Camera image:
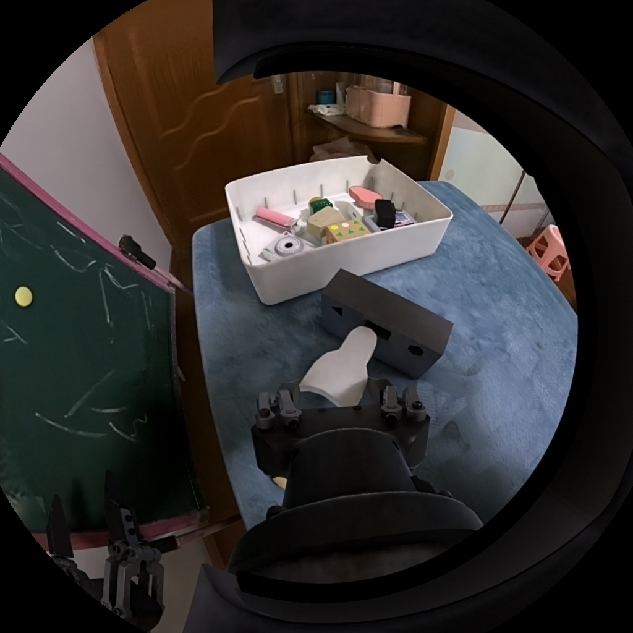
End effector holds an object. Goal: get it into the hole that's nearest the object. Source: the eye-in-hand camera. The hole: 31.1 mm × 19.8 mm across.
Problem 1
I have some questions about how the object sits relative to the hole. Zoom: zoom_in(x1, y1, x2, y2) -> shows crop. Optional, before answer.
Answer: zoom_in(310, 280, 450, 420)
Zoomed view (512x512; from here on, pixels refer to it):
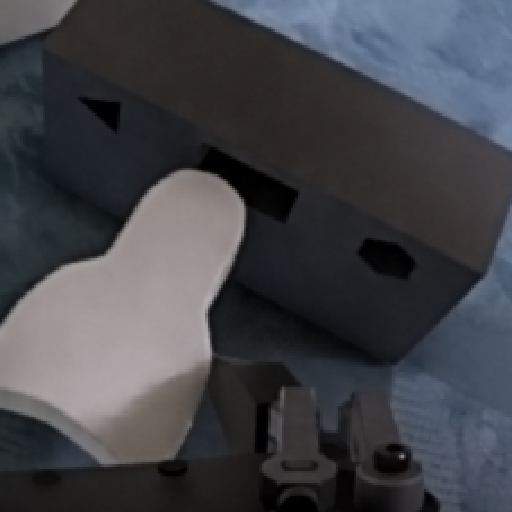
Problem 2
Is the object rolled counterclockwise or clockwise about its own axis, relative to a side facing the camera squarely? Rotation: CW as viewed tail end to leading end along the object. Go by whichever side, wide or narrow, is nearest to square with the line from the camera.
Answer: counterclockwise
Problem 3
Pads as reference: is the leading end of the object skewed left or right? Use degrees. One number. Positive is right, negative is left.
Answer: 34.5
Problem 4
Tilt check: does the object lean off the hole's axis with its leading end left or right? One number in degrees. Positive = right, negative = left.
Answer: 0.7
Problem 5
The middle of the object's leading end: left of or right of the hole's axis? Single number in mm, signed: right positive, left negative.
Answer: -6
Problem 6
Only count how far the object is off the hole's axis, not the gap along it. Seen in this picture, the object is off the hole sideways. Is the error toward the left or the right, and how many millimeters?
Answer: Toward the left, 6 mm
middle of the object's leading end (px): [213, 191]
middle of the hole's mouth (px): [244, 183]
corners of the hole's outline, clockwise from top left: [201, 140], [300, 192], [284, 224], [192, 176]
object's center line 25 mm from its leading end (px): [171, 258]
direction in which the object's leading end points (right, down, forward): [0.55, -0.70, 0.45]
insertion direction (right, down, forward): [0.55, -0.72, 0.43]
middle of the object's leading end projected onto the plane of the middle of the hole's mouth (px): [222, 176]
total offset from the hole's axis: 7 mm
